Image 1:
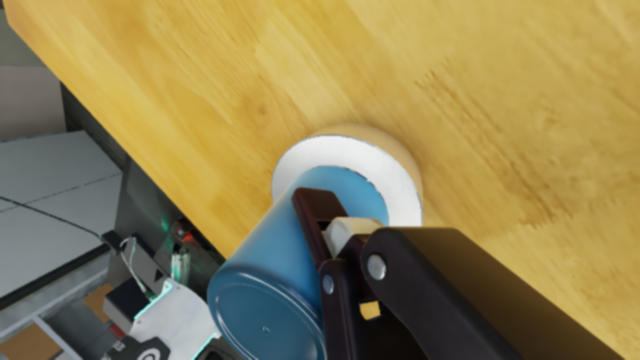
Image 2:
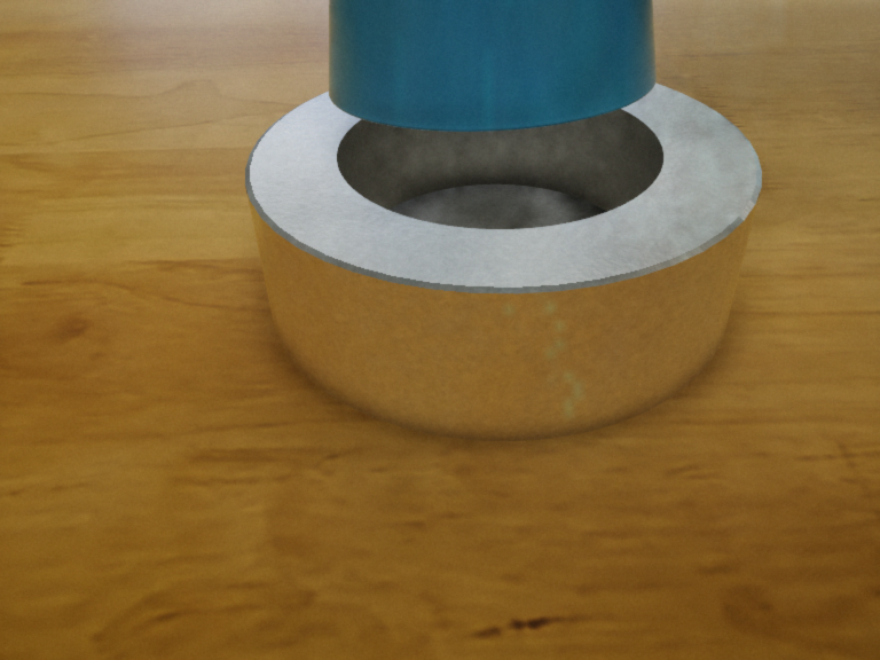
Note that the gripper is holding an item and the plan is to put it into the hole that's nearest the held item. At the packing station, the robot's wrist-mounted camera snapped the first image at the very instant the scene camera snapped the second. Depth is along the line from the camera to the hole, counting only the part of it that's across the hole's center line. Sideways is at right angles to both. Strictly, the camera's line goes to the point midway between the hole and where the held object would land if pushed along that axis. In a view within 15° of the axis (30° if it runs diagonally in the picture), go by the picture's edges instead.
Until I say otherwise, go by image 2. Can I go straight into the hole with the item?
Not yet. Swing the item's rear end 2° right and 6° toward the camera, pivoting on its leading end. Shift the item 2.2 mm right and 5.2 mm toward the camera. Then push it straight in.
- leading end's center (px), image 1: (332, 217)
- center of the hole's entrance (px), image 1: (335, 211)
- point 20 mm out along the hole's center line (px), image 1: (326, 227)
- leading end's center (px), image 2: (490, 80)
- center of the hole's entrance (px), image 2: (498, 145)
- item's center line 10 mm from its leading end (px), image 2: (489, 37)
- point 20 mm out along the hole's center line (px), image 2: (499, 65)
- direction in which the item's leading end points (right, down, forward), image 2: [0.06, 0.84, 0.53]
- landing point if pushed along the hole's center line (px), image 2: (489, 136)
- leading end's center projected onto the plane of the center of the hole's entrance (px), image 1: (338, 207)

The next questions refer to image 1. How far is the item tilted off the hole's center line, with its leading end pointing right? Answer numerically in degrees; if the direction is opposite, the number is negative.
-1
